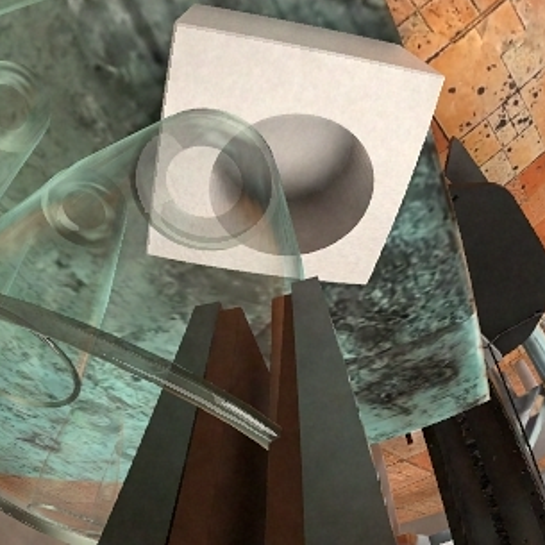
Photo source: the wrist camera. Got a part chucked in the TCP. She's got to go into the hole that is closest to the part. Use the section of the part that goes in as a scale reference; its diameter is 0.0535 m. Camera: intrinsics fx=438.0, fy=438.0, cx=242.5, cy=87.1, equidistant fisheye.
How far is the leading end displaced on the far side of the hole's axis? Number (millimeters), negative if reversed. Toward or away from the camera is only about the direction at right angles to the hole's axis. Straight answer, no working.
-12.4

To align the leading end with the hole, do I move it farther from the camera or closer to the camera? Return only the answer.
farther

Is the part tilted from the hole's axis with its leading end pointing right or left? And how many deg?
4° right

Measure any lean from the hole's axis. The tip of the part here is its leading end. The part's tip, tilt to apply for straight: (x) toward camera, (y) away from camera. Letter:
x

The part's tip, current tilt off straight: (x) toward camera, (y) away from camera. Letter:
y

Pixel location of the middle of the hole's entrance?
(292, 191)

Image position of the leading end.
(206, 176)

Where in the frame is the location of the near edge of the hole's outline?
(295, 113)

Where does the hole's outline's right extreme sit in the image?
(373, 188)

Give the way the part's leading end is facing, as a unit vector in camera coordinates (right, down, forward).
[0.10, -0.18, 0.98]

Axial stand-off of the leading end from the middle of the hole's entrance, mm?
10.7 mm

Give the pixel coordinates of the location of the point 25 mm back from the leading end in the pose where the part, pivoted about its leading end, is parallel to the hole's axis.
(198, 220)

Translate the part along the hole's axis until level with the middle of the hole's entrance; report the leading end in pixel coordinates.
(209, 161)

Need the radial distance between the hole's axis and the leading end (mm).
31.4
